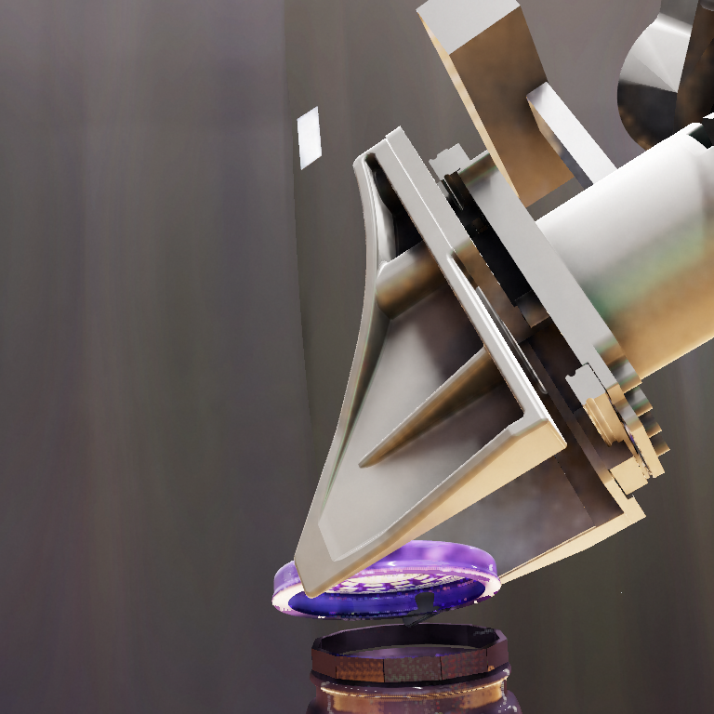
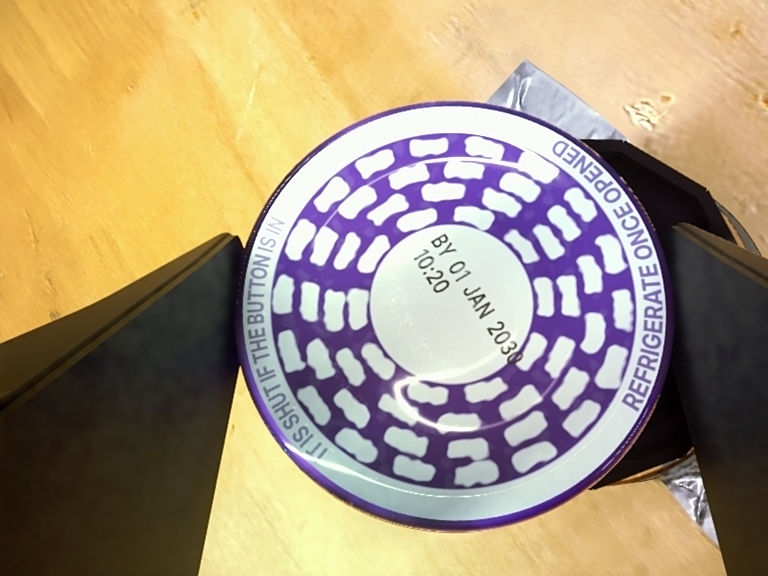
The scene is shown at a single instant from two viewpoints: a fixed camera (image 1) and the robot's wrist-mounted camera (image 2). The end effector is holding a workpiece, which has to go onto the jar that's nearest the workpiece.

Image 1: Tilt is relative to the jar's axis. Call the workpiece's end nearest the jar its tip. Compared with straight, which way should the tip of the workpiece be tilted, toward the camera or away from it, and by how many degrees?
Away from the camera, 19°

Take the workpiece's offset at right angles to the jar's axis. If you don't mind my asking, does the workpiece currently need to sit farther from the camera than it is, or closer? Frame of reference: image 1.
farther

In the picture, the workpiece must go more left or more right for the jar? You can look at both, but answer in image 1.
More right

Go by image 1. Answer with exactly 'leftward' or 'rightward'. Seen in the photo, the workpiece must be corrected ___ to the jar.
rightward

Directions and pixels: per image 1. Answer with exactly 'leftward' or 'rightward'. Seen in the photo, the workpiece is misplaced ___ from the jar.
leftward

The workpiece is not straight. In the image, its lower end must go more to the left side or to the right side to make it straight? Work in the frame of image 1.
left

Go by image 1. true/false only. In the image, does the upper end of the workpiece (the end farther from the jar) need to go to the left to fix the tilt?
false

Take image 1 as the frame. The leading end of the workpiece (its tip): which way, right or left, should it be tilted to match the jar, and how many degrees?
Left, 2°
